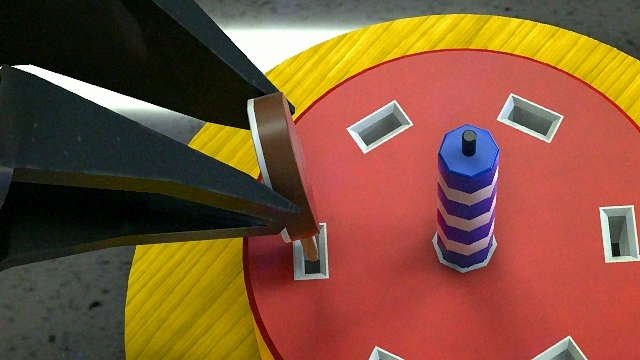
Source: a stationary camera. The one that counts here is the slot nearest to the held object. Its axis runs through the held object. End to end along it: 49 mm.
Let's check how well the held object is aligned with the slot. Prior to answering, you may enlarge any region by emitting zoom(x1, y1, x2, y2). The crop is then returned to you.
zoom(230, 180, 400, 350)
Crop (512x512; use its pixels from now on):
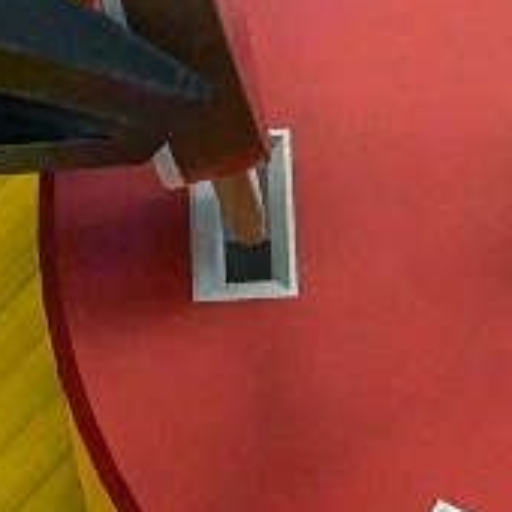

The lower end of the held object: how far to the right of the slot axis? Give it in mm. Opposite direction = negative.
1

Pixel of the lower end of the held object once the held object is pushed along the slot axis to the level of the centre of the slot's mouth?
[249, 220]

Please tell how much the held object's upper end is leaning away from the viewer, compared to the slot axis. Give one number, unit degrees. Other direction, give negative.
14

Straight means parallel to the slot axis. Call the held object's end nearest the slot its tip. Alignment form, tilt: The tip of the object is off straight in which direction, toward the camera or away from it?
The tip is off straight by 14° toward the camera.

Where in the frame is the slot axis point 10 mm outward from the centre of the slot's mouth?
[235, 164]

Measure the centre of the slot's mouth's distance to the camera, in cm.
45.6 cm

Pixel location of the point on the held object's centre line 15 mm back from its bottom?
[208, 94]

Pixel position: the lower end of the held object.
[247, 207]

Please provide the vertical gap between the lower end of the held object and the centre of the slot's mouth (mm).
3 mm

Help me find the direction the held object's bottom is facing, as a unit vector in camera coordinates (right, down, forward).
[0.19, 0.59, 0.78]

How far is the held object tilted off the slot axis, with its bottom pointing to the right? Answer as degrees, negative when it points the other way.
7

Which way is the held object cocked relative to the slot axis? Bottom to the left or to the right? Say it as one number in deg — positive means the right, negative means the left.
7

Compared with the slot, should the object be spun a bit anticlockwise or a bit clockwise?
clockwise

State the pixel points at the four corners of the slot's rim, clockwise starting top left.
[201, 146], [276, 142], [283, 283], [206, 288]

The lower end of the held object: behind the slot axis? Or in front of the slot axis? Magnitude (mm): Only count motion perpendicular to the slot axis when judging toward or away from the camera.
In front, 1 mm

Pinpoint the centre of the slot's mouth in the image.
[241, 214]
